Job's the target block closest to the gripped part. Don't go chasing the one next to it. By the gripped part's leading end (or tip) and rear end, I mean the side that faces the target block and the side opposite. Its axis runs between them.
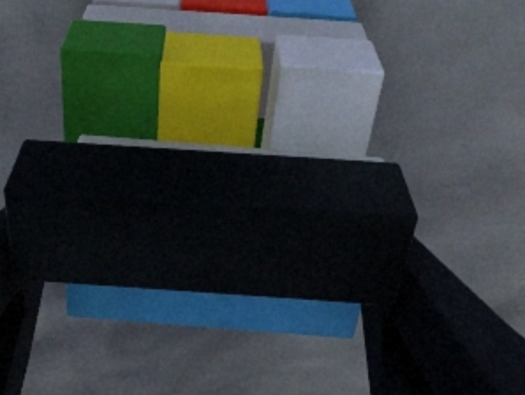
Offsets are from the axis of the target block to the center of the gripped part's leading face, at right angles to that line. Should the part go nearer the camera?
Yes
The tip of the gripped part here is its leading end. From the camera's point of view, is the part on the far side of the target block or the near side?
The far side
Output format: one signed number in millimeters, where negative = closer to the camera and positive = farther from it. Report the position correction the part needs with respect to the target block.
-3.0
